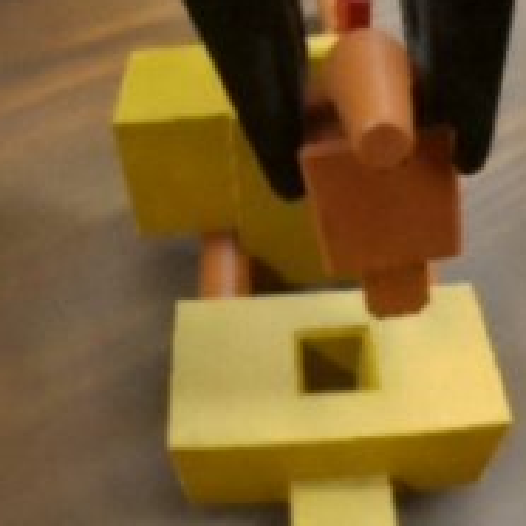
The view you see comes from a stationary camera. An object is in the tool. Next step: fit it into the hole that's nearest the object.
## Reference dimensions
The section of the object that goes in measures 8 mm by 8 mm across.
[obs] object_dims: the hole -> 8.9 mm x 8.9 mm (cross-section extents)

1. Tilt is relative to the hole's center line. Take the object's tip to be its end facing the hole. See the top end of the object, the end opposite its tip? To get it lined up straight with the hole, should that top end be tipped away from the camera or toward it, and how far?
Toward the camera, 2 degrees.

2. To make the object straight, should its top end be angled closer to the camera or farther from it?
It should be angled closer to the camera.

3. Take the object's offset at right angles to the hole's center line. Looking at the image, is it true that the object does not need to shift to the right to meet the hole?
Yes

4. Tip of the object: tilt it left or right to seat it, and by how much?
Left by 11°

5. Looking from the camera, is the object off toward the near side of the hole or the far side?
Far side
